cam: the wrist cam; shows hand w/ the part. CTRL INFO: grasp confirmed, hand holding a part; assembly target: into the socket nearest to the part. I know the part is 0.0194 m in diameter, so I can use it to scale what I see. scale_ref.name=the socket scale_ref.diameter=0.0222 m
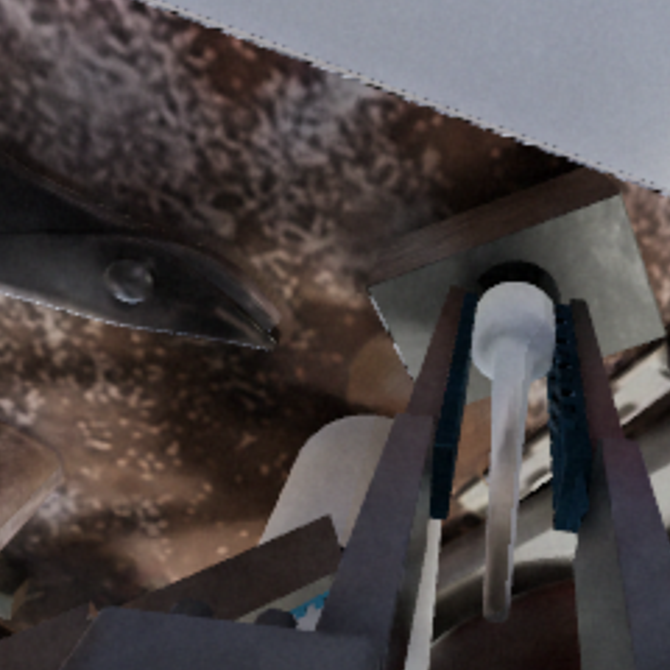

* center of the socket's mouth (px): (515, 302)
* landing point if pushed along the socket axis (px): (513, 304)
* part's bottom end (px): (515, 317)
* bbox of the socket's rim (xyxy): [470, 260, 560, 342]
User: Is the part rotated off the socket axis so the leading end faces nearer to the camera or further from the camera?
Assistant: nearer
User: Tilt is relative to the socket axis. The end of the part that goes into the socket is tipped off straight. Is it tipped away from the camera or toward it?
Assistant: toward
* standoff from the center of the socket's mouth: 6.8 mm
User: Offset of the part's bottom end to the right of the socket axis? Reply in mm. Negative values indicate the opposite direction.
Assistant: -0.5
